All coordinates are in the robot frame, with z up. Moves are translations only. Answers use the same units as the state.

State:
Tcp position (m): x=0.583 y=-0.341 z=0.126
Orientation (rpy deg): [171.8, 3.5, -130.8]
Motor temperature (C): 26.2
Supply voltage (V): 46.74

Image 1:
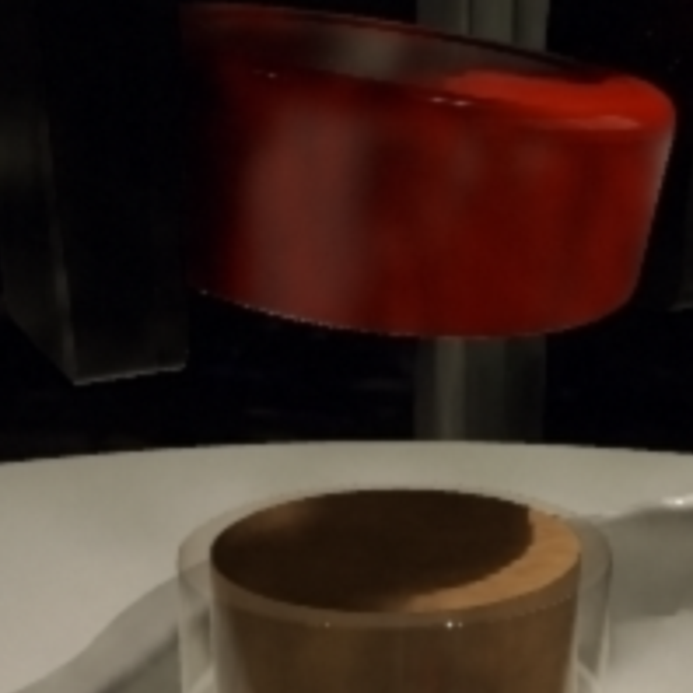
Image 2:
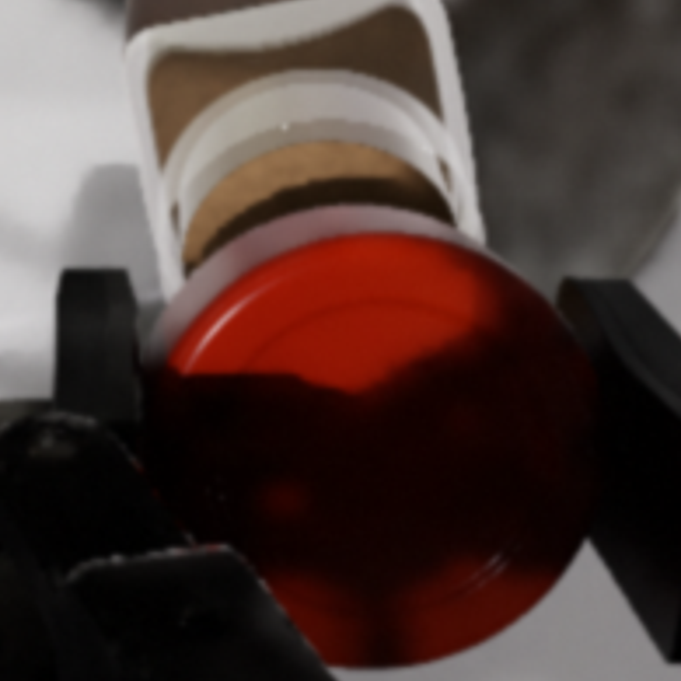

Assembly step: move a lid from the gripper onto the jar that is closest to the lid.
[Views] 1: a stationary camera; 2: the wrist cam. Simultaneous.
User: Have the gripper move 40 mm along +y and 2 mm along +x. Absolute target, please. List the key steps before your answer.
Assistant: Now at x=0.583 y=-0.341 z=0.126
Move by x=0.002 y=0.040 z=0.000
x: 0.583 + 0.002 = 0.585
y: -0.341 + 0.040 = -0.301
z: 0.126 + 0.000 = 0.126
Answer: x=0.585 y=-0.301 z=0.126

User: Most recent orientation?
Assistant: [171.8, 3.5, -130.8]

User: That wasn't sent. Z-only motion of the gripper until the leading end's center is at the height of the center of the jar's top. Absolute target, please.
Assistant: x=0.583 y=-0.341 z=0.099
